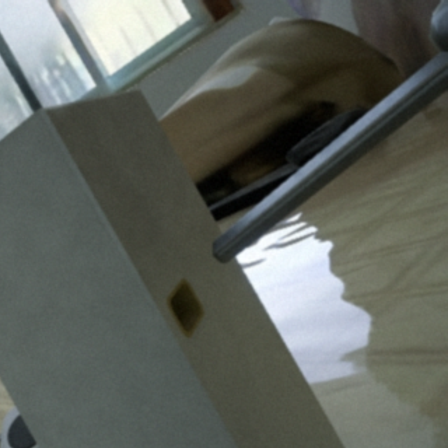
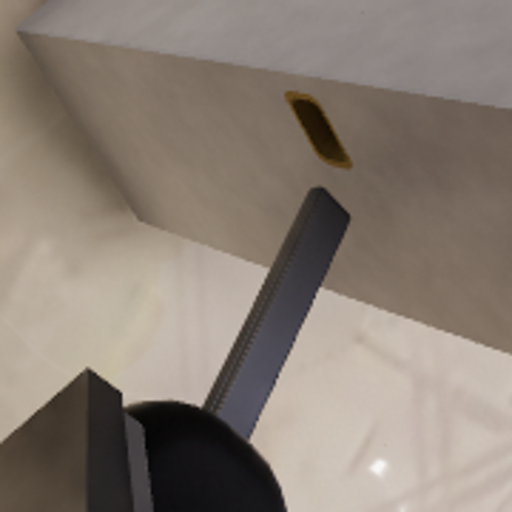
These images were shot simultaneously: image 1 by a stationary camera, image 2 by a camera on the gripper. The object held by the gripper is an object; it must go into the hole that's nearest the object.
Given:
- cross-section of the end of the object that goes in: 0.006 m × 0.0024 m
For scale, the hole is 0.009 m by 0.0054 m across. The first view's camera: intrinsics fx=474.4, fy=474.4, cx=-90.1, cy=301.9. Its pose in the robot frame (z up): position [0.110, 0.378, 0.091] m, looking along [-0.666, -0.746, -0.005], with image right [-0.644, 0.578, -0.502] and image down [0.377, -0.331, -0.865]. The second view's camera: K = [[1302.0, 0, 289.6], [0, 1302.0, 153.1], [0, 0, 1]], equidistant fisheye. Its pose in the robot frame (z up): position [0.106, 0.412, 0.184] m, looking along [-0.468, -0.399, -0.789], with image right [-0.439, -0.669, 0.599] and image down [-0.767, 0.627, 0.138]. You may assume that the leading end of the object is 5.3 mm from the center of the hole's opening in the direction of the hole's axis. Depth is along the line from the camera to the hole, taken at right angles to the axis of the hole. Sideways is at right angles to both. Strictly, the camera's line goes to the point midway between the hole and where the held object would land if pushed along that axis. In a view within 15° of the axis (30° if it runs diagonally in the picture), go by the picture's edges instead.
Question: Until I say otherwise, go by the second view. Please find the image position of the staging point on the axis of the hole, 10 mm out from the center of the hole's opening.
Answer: [258, 187]

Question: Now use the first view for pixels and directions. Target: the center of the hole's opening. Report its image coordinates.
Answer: [186, 306]

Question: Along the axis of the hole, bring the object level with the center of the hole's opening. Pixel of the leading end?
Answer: [180, 268]

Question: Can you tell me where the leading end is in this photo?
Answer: [216, 255]

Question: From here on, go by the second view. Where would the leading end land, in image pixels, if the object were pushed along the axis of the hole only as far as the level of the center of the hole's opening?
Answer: [362, 170]

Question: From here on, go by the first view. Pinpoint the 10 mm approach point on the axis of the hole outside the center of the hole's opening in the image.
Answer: [263, 282]

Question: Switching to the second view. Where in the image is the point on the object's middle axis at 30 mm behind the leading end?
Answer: [222, 430]

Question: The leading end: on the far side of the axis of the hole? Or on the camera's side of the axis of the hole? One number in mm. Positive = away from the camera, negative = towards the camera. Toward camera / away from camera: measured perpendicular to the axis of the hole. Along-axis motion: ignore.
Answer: -1

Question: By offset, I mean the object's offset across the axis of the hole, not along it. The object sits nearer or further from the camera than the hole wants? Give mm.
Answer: Nearer, 1 mm.

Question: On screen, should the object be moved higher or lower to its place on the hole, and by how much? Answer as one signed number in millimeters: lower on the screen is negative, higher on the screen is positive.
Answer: +7 mm

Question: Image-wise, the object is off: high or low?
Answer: Low

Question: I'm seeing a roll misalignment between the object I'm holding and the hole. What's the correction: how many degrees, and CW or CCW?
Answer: 8.6° CW

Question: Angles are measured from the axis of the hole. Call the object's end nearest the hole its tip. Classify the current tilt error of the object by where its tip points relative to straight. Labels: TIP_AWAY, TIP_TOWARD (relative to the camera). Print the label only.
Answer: TIP_AWAY

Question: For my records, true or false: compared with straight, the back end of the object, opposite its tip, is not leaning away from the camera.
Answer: True

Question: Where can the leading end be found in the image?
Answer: [331, 201]

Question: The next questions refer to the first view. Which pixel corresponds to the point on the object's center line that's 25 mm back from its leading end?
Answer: [407, 100]

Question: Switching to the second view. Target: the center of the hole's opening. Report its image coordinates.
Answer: [318, 130]
